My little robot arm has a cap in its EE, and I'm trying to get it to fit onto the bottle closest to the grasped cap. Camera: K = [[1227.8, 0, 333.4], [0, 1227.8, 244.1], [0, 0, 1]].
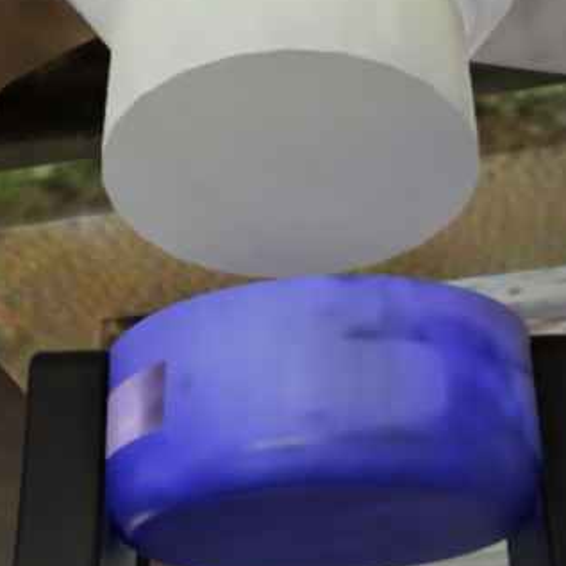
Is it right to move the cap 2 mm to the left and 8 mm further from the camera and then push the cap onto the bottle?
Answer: No. That move goes the wrong way. Swing the cap's rear end 7.5 degrees nearer to the camera, pivoting on its leading end. Shift the cap 2 mm to the left and 8 mm nearer to the camera. Then slide it straight on.
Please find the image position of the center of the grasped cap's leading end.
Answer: [319, 356]
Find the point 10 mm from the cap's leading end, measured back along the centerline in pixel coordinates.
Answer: [324, 457]
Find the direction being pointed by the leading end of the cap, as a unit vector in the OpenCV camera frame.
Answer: [-0.05, -0.89, 0.45]
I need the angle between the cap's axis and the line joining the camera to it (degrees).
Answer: 68.7
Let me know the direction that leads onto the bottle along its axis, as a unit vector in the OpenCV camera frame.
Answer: [-0.04, -0.83, 0.56]
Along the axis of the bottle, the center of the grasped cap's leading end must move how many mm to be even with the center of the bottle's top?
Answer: 15 mm
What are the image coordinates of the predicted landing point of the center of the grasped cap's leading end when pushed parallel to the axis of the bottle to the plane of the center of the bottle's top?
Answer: [314, 227]
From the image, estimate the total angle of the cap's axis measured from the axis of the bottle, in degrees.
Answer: 7.5
